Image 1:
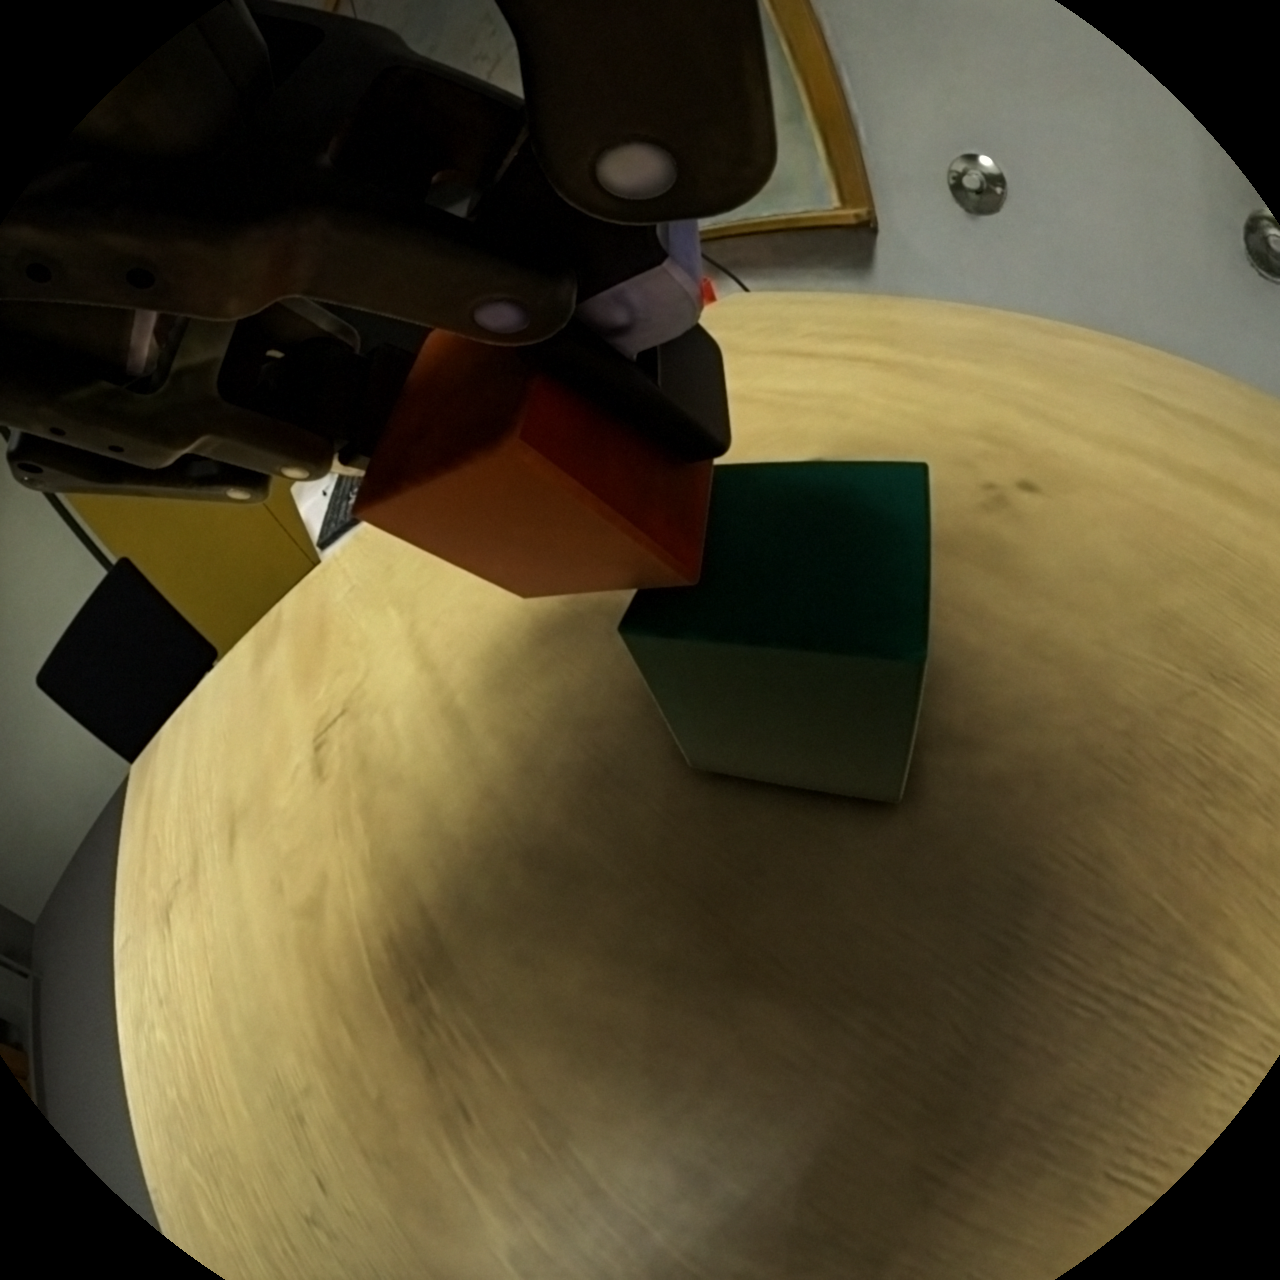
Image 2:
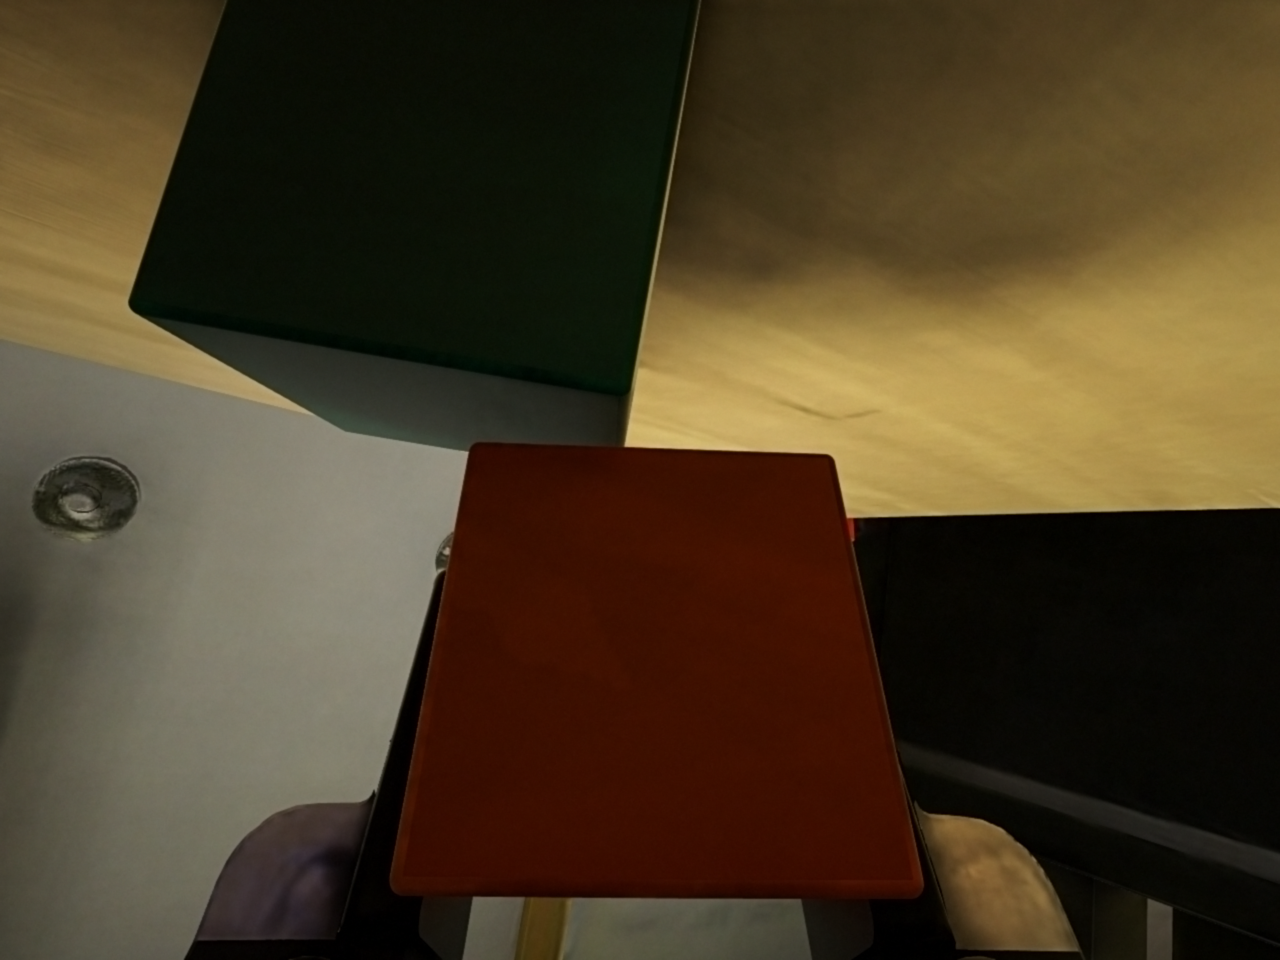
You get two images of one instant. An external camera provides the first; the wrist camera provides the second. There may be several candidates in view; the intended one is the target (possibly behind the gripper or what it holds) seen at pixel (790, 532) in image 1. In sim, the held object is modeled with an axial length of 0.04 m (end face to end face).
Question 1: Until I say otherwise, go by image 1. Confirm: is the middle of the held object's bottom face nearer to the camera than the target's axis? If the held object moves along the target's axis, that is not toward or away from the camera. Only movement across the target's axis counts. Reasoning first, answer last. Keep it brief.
Image 1: leading end at [619, 496], target at [790, 532]
Image 2: leading end at [644, 531], target at [444, 419]
Let g be the gap along the axis, d the offset away from image 1's camera, and s the offset to the right in image 1
s ≈ -27.2 mm
In image 1 it looks 12.6 mm out along the axis: 0.79 g + 0.61 d + 0.11 s = 12.6
In image 2 it looks 27.5 mm across the axis (right is positive): 0.71 d - 0.7 s = 27.5
Solving: g = 10.5 mm, d = 11.9 mm
So: no
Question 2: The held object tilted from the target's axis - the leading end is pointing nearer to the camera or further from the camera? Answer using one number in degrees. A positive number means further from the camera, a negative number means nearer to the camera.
18
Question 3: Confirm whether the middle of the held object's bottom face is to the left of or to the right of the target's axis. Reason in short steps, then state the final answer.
Leading end at [619, 496], target at [790, 532]
Gap along the axis ≈ 10.9 mm
Pushed straight on, it lands at [639, 540]
Its miss has a component of 146.4 px to the left
Scale that way ≈ 5.38 px/mm
Offset = 146.4 / 5.38 = 27.2 mm
So: left
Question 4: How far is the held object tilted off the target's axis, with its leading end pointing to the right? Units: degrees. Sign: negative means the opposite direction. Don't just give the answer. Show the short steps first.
Leading end at [619, 496]
30 mm back along its center line: [502, 404]
If it were straight, that would be at [553, 350]
The difference has a component of 56.6 px to the left
At about 6.4 px/mm, that's 56.6 / 6.4 = 8.8 mm
Its rear end leans asin(8.8 / 30) = 17° that way, so its leading end points to the right
So: 17
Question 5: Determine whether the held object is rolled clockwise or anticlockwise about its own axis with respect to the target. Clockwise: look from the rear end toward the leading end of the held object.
anticlockwise
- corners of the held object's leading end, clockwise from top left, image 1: [564, 437], [723, 391], [701, 586], [523, 600]
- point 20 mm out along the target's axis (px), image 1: [768, 433]
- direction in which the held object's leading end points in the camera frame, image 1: [0.55, 0.28, 0.78]
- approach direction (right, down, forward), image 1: [0.33, 0.64, 0.69]
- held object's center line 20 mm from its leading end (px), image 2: [643, 685]
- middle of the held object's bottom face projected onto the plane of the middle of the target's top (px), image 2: [656, 451]
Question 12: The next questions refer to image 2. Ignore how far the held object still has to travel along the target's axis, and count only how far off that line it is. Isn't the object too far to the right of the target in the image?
Yes
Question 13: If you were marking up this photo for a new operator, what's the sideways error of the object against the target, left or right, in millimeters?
Right, 29.0 mm
